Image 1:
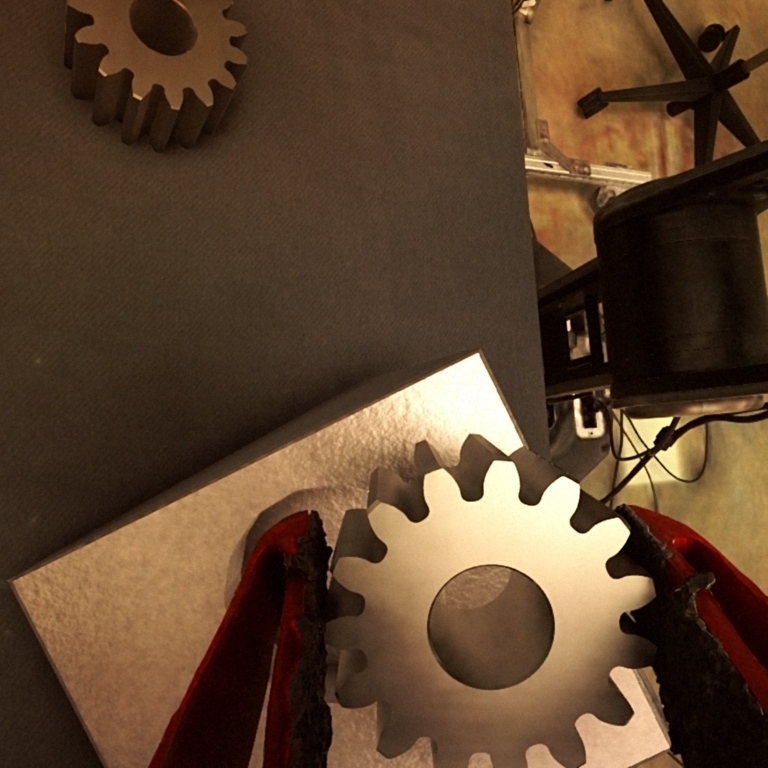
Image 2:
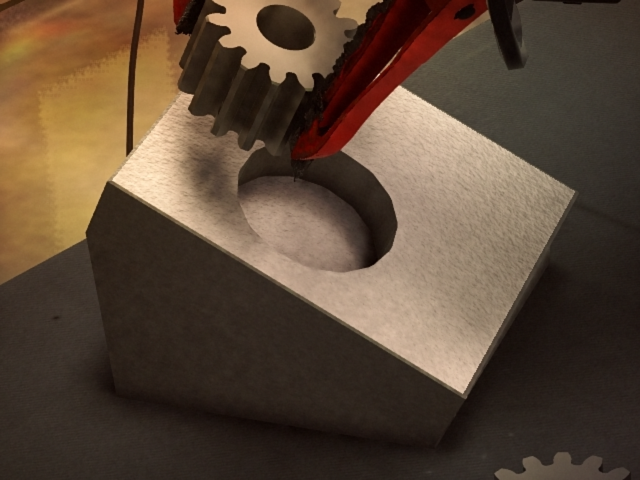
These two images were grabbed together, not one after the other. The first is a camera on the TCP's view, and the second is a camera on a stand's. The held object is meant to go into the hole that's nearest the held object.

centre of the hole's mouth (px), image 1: (335, 595)
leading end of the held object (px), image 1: (465, 562)
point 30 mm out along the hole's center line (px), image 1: (319, 665)
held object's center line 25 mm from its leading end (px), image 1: (490, 626)
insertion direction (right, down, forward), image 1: [0.01, -0.04, 1.00]
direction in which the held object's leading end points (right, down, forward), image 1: [0.00, -0.04, 1.00]
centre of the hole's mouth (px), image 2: (317, 204)
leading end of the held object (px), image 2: (254, 94)
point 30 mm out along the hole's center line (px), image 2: (356, 131)
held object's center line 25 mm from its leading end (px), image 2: (285, 27)
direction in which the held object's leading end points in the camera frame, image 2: [-0.33, 0.62, 0.71]
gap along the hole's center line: 25 mm
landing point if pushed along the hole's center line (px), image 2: (224, 158)
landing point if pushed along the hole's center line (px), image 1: (450, 522)
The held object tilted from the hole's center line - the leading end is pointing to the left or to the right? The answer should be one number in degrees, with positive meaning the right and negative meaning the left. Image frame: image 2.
0.3
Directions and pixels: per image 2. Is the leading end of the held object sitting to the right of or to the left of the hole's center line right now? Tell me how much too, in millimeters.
left, 28 mm
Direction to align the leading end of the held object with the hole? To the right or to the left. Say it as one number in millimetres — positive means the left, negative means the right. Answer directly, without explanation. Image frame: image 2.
-28
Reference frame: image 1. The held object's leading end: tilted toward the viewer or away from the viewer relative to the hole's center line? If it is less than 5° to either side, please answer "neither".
neither
